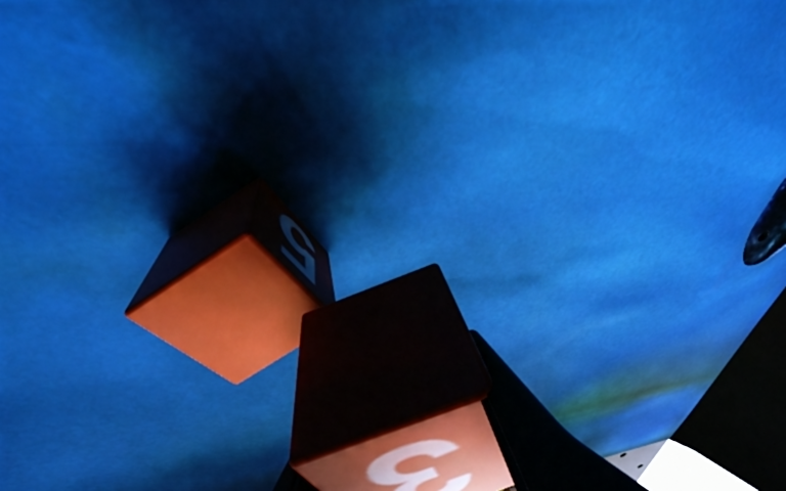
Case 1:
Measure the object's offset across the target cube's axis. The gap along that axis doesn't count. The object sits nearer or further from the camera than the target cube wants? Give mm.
Further, 5.2 mm.
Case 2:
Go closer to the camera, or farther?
Closer.
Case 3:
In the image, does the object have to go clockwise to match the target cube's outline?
No.
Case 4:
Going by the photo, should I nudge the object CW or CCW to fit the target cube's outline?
Nudge it 10° CCW.
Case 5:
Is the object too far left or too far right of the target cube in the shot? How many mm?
Right, 31.6 mm
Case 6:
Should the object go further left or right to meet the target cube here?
left
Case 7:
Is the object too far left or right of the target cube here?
right
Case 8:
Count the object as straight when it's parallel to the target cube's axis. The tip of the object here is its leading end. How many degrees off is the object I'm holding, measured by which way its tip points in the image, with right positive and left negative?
4°
